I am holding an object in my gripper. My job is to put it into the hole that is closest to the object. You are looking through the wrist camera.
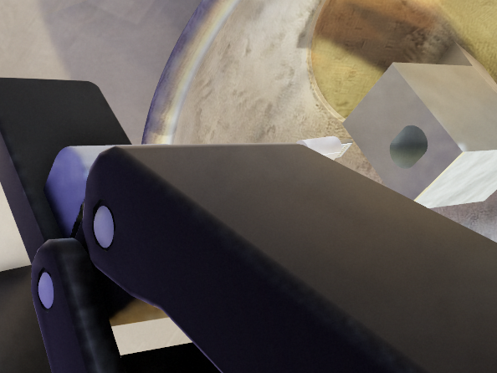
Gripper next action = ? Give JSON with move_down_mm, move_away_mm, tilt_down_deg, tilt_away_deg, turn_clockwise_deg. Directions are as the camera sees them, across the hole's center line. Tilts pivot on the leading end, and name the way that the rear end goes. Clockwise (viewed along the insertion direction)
{"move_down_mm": 0.7, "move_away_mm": -3.5, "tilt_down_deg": -4, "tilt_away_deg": 3, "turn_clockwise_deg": 0}
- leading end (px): x=346, y=147
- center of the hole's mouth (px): x=408, y=147
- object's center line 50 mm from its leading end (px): x=208, y=168
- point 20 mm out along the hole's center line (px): x=360, y=149
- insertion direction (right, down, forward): [0.81, -0.04, 0.59]
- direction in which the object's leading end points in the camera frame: [0.77, -0.10, 0.63]
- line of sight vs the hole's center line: 37 degrees
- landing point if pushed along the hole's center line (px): x=397, y=145
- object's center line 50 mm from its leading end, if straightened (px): x=199, y=155
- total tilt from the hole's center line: 5 degrees
